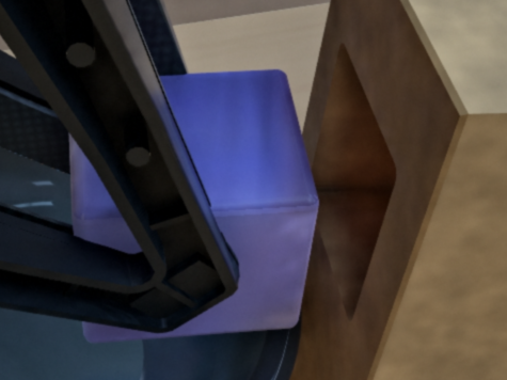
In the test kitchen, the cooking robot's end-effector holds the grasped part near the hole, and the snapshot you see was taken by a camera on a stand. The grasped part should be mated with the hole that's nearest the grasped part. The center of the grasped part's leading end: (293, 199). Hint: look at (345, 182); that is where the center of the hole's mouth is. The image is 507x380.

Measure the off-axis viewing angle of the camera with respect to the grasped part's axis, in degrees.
79°
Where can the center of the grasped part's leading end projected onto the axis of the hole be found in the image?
(302, 183)
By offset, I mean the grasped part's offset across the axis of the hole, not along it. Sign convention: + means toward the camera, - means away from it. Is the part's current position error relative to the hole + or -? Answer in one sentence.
The error is -.
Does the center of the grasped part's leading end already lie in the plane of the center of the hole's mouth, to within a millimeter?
No
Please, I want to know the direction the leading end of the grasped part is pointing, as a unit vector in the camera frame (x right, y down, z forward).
[0.99, -0.06, 0.11]
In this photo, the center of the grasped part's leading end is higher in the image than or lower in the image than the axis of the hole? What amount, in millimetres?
Lower, 2 mm
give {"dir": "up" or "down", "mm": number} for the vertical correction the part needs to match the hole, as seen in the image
{"dir": "up", "mm": 2}
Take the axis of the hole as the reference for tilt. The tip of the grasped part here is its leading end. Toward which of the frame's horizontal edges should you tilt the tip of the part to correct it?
Toward the bottom edge
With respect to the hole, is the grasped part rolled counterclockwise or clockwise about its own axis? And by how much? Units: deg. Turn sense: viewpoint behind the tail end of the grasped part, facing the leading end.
Clockwise, 3°
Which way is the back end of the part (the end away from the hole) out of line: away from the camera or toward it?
Away from the camera
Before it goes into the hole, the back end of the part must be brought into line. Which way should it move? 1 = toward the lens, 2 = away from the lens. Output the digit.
1
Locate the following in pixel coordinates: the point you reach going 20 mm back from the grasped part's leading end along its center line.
(156, 208)
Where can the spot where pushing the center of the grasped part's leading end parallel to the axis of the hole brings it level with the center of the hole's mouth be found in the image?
(335, 198)
